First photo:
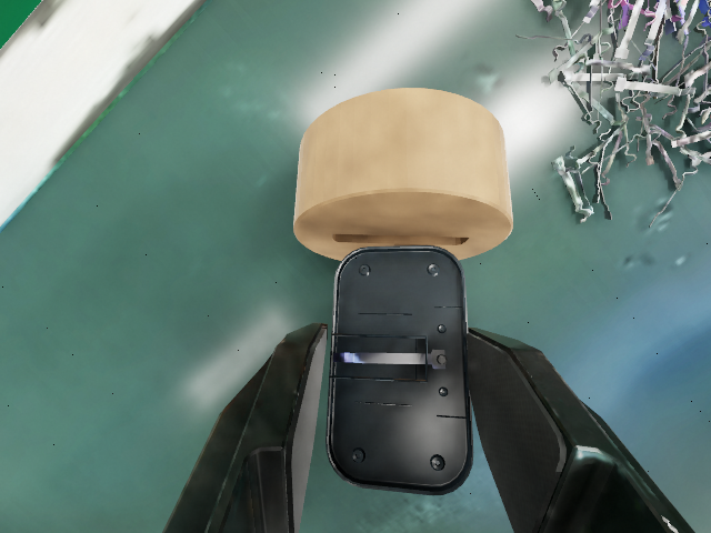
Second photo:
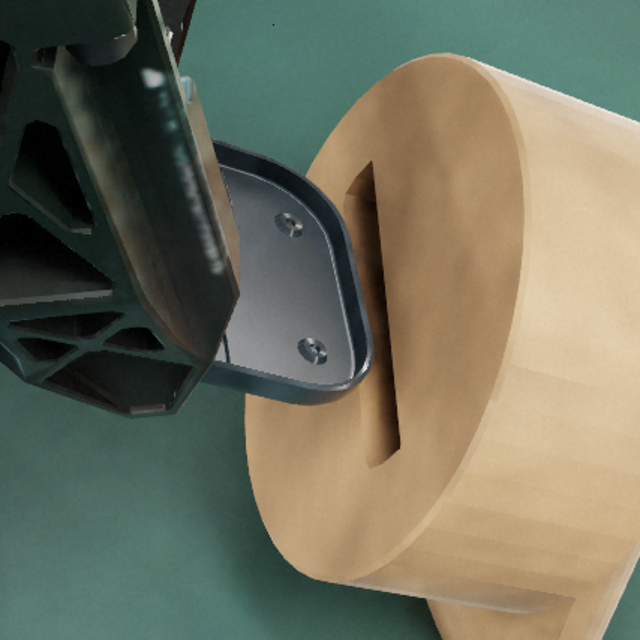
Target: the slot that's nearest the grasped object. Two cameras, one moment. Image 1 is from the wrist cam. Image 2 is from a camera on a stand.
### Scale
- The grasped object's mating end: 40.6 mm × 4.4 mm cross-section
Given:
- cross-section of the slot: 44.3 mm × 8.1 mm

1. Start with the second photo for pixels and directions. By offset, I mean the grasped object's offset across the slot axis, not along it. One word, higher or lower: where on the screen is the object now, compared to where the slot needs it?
higher
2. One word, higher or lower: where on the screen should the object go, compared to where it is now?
lower
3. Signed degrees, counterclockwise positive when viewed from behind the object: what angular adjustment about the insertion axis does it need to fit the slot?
-10.3
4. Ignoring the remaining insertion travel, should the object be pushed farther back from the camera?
Yes.
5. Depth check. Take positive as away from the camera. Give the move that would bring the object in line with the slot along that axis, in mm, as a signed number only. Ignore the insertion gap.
+1.0
